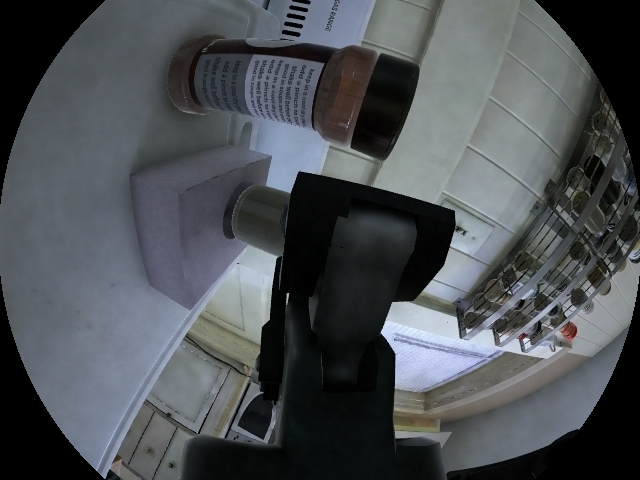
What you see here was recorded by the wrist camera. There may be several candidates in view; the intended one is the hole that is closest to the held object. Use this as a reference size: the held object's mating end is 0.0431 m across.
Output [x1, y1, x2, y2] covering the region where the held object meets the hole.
[200, 130, 310, 240]
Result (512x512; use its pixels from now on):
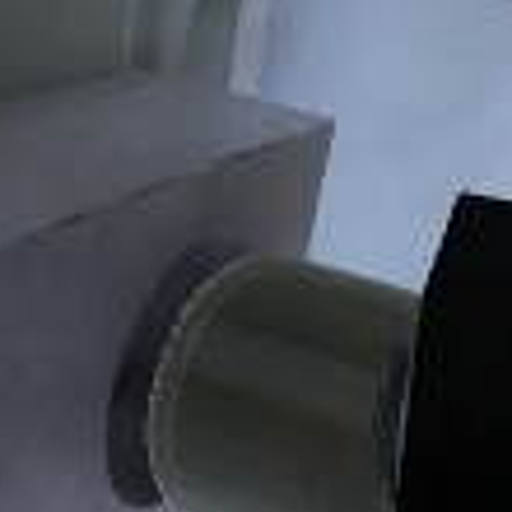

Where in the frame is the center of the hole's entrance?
(186, 370)

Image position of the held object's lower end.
(219, 381)

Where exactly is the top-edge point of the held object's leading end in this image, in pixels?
(264, 261)

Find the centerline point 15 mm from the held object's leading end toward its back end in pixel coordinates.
(301, 409)

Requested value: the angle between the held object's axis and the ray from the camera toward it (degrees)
60 degrees

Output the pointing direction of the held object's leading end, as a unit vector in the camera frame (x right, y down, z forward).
[-0.93, -0.33, 0.17]

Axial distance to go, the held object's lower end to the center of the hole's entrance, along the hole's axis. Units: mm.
3.6 mm

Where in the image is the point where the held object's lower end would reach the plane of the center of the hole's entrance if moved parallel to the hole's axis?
(200, 374)

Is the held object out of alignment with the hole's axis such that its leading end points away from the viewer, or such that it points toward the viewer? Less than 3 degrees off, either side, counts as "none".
Away

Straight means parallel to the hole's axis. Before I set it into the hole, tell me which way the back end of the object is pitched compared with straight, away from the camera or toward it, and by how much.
Toward the camera by 8°

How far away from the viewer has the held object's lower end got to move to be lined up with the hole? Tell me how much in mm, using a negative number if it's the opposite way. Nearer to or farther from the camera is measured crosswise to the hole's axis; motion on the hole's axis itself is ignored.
-5.5

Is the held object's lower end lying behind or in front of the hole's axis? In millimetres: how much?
Behind, 5.5 mm
